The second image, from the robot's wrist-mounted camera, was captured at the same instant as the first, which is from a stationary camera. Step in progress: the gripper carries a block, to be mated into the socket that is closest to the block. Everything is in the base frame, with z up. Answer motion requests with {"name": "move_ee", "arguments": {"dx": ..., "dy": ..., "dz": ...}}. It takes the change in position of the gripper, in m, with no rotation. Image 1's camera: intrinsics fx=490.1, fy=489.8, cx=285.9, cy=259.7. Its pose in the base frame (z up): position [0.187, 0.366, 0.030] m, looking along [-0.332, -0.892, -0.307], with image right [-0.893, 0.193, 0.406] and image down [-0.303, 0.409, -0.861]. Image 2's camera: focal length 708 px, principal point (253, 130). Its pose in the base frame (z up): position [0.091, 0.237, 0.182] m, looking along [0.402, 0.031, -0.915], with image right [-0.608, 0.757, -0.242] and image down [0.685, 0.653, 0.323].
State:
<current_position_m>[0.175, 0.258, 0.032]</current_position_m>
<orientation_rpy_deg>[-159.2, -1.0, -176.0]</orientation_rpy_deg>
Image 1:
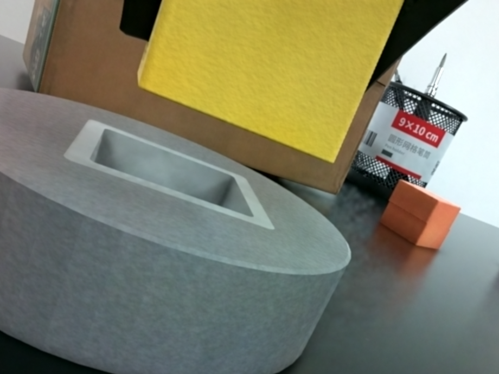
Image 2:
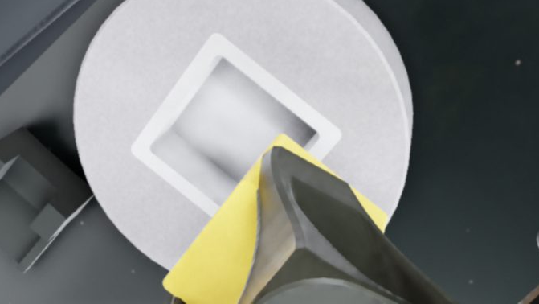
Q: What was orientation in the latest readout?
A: [-159.2, -1.0, -176.0]

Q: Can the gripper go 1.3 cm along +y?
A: {"name": "move_ee", "arguments": {"dx": 0.000, "dy": 0.013, "dz": 0.000}}
